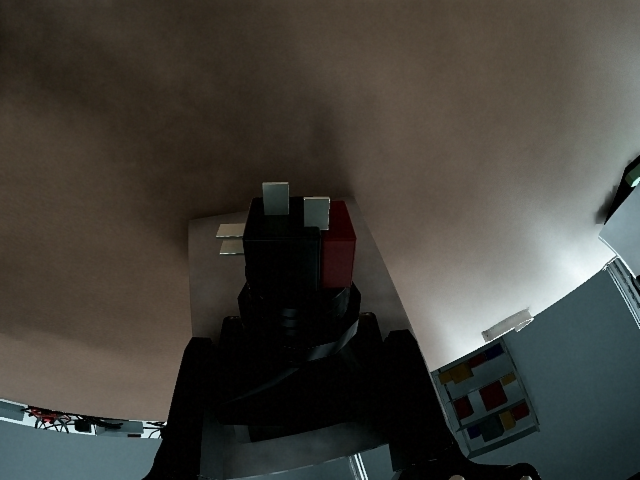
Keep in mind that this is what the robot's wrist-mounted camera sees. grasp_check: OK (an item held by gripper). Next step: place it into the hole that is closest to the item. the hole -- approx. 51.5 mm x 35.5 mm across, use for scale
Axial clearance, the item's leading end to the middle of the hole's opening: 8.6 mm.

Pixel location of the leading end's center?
[301, 376]
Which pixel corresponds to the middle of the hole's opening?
[301, 380]
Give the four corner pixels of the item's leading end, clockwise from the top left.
[229, 335], [370, 331], [390, 418], [217, 425]
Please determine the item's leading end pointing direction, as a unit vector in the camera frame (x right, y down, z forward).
[-0.03, 0.83, 0.56]
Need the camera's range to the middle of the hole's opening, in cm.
11.0 cm
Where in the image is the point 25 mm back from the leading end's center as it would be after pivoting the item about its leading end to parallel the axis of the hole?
[304, 355]
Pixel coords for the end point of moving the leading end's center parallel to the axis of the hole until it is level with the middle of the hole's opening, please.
[301, 382]
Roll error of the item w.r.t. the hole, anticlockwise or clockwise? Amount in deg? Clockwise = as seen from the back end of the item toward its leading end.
11° clockwise
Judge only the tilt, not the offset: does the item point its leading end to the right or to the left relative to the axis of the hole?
Right
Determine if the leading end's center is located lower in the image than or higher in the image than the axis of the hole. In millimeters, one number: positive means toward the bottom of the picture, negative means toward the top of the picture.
0
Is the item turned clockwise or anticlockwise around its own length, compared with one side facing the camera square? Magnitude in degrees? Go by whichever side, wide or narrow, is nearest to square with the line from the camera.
1° anticlockwise
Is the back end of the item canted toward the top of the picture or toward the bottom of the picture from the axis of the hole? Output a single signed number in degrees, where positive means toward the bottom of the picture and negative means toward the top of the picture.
-18
